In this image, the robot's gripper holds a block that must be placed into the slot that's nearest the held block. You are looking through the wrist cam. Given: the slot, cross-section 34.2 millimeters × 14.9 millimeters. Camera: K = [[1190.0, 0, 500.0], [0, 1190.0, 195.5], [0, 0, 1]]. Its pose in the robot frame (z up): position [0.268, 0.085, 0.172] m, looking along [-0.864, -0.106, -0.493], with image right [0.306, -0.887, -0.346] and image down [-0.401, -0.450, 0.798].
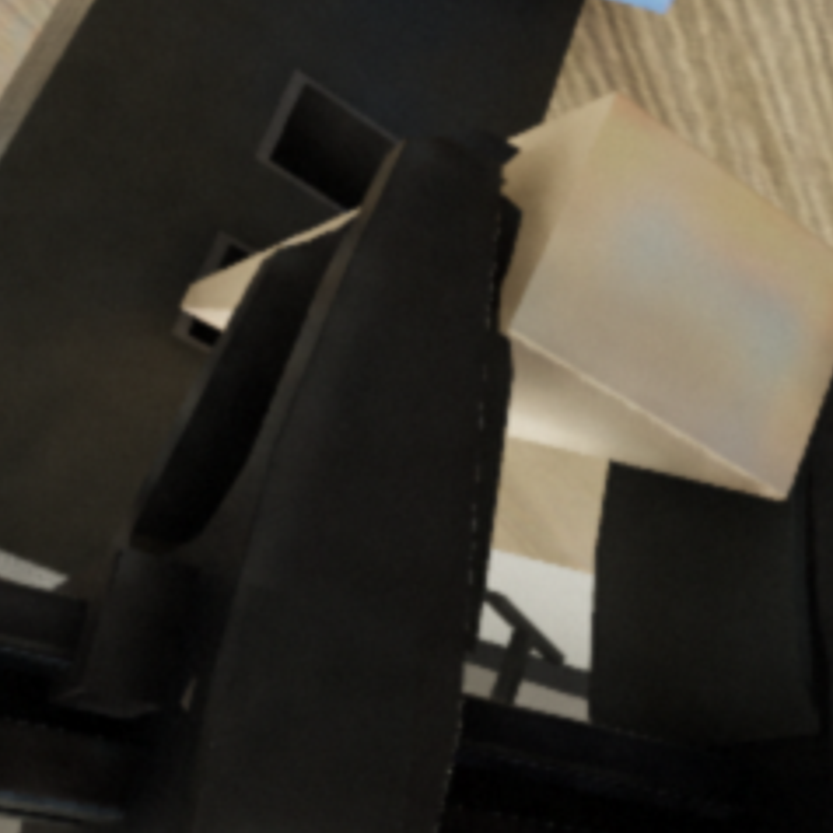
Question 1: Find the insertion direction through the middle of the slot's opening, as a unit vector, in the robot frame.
[-0.93, 0.37, 0.00]

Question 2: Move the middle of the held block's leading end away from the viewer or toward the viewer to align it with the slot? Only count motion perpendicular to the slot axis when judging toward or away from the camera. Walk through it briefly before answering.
Leading end at (274,343), slot at (306,342)
Gap along the axis ≈ 4.9 mm
Pushed straight in, it lands at (258,347)
Its miss has a component of 48.3 px toward the viewer
Scale that way ≈ 6.17 px/mm
Offset = 48.3 / 6.17 = 7.8 mm
Final answer: away

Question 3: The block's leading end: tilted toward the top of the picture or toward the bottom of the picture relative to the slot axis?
up

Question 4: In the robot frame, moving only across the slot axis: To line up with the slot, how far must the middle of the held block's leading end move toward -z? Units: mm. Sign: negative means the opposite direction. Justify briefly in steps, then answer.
Move toward the bottom of the picture ≈ 0.9 mm, along [-0.25, -0.62, 0.74]
Move away from the viewer ≈ 7.8 mm, along [-0.28, -0.69, -0.67]
z: 0.9 × 0.74 + 7.8 × -0.67 = -4.6 mm
Final answer: 4.6

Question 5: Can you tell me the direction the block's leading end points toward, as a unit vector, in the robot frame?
[-0.94, 0.31, -0.13]

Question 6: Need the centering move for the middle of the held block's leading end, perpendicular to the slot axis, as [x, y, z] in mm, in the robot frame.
[-2.4, -5.9, -4.6]

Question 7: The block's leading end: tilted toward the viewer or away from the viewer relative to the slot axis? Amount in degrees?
8° away

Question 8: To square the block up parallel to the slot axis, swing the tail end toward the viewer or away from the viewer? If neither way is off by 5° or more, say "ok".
away

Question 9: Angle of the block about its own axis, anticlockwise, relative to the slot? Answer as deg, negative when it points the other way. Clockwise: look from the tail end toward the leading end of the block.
0

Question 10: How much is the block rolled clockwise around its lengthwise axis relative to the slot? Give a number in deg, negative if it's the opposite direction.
0
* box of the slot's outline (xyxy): [187, 242, 412, 438]
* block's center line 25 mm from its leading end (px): (347,338)
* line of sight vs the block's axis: 21°
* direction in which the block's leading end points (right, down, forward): [-0.52, 0.13, 0.85]
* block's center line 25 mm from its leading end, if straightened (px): (369,321)
